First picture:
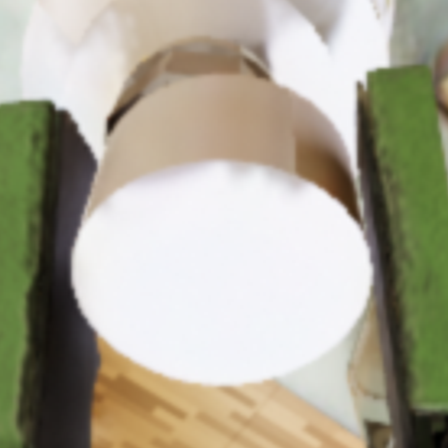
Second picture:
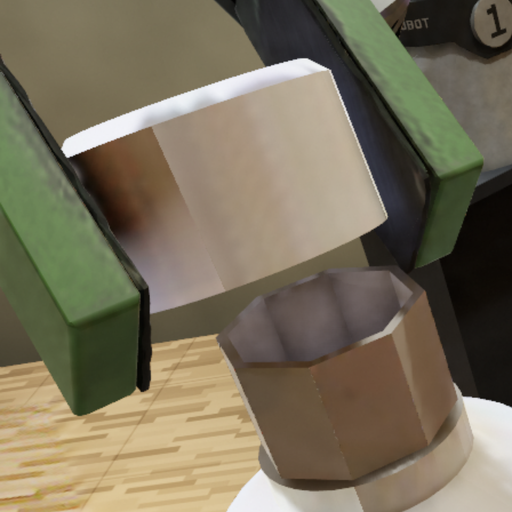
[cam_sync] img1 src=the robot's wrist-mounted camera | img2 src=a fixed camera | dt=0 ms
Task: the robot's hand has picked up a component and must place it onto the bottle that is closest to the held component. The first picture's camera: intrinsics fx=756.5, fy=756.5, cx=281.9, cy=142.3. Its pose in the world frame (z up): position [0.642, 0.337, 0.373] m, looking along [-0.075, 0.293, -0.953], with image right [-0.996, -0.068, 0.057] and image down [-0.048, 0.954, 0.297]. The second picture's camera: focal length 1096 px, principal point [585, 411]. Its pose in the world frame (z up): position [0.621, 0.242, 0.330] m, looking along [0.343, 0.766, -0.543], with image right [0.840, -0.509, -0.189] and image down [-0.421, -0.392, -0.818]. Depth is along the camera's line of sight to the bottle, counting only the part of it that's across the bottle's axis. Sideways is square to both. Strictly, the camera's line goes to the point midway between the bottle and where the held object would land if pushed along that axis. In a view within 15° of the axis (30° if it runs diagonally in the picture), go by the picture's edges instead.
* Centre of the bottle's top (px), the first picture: [195, 163]
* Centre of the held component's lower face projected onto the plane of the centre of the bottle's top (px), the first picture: [228, 162]
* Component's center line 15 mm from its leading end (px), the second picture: [209, 144]
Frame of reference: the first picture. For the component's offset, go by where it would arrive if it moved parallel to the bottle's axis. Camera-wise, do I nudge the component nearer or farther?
farther
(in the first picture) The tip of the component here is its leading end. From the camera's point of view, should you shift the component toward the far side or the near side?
The far side
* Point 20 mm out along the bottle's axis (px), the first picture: [186, 218]
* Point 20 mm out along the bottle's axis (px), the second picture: [265, 168]
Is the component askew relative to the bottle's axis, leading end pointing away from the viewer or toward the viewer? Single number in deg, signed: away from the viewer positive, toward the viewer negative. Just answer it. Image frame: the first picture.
-16
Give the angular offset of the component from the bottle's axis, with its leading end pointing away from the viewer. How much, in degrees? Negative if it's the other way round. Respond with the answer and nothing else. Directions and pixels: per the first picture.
-16
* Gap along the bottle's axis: 9.4 mm
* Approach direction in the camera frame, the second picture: [0.19, 0.82, 0.54]
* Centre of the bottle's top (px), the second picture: [319, 314]
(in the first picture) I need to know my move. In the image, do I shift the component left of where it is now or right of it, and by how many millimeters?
Left of it, 4.6 mm
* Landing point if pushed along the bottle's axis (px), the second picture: [286, 329]
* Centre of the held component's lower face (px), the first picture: [227, 185]
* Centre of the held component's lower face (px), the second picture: [261, 263]
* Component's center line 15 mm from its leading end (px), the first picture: [224, 262]
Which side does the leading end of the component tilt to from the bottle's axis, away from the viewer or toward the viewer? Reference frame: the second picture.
Toward
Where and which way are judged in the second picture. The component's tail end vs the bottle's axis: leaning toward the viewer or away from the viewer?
Away
